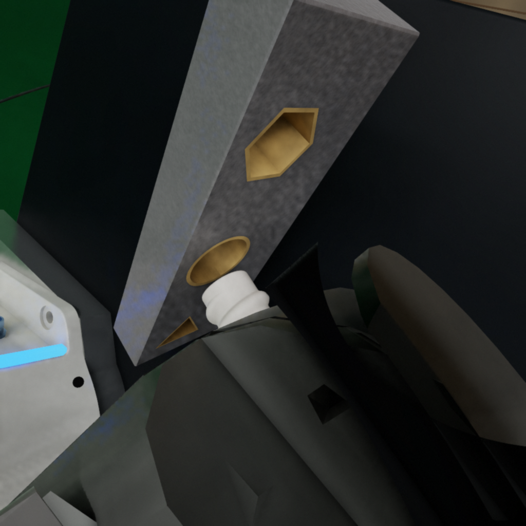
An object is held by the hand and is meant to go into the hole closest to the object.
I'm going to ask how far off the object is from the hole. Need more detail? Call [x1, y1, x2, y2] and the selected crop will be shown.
[120, 210, 260, 350]
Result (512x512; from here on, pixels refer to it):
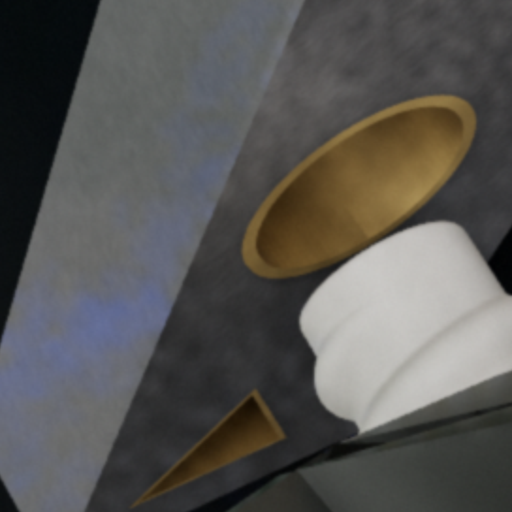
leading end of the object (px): (382, 277)
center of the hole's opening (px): (362, 190)
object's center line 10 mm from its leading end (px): (430, 355)
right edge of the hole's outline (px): (461, 120)
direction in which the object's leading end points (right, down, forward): [-0.53, -0.78, 0.34]
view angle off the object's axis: 70 degrees
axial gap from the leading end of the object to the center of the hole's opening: 9 mm
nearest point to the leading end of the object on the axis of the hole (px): (410, 256)
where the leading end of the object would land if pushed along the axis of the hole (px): (334, 210)
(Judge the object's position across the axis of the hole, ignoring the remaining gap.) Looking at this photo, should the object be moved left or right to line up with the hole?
It should be moved right.
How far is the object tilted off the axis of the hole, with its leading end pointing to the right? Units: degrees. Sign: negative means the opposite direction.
3
